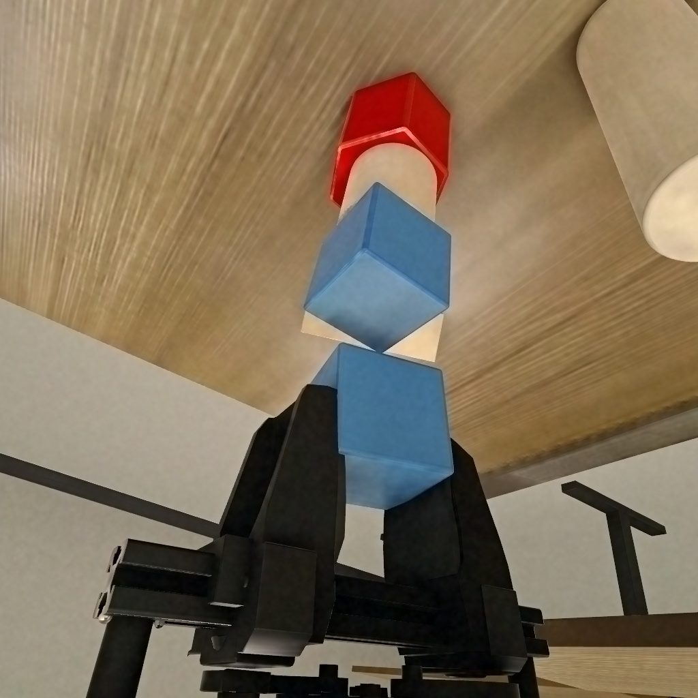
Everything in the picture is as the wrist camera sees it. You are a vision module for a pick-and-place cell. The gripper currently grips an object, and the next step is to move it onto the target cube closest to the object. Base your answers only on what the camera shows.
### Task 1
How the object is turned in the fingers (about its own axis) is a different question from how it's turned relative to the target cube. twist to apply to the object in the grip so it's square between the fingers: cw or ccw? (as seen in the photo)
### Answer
cw
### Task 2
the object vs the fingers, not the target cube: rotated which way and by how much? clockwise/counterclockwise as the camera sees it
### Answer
counterclockwise, 11°
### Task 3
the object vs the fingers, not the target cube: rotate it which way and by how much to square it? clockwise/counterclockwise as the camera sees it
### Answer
clockwise, 11°
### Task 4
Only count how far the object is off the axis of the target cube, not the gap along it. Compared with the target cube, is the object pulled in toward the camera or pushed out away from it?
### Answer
Pushed out
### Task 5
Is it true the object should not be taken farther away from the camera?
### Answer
Yes
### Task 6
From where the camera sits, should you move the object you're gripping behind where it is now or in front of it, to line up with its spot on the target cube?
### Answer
In front
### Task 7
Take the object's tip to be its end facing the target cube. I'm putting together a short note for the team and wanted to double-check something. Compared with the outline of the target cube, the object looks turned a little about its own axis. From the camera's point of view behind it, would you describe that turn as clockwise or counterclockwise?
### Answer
Counterclockwise
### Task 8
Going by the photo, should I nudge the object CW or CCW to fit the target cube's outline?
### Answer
Nudge it 12° CW.
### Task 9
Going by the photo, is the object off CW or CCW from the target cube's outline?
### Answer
It's off 12° CCW.
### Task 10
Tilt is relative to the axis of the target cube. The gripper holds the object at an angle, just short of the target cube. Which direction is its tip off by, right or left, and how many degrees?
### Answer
Left, 8 degrees
